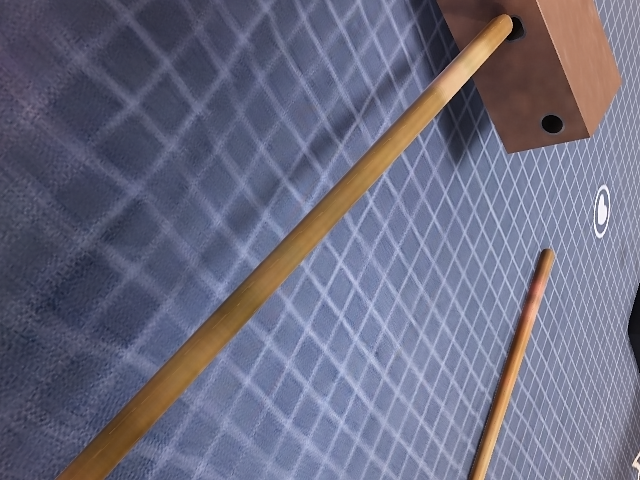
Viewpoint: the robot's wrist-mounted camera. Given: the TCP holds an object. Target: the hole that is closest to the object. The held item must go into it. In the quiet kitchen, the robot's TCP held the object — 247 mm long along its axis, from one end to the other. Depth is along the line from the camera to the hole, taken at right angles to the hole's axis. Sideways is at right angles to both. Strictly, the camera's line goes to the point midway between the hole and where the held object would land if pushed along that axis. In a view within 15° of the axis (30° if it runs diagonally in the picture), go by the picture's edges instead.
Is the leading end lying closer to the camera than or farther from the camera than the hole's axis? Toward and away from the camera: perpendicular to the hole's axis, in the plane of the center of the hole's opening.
closer
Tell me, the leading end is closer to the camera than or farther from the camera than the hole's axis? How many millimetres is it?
closer, 3 mm
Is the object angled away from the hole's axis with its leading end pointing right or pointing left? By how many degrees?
right, 1 degree
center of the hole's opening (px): (511, 29)
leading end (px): (505, 22)
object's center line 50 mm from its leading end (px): (440, 90)
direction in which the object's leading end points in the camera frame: [0.56, -0.62, 0.55]
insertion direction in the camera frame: [0.55, -0.62, 0.56]
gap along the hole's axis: 5 mm
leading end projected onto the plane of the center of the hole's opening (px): (509, 16)
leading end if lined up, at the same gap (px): (507, 34)
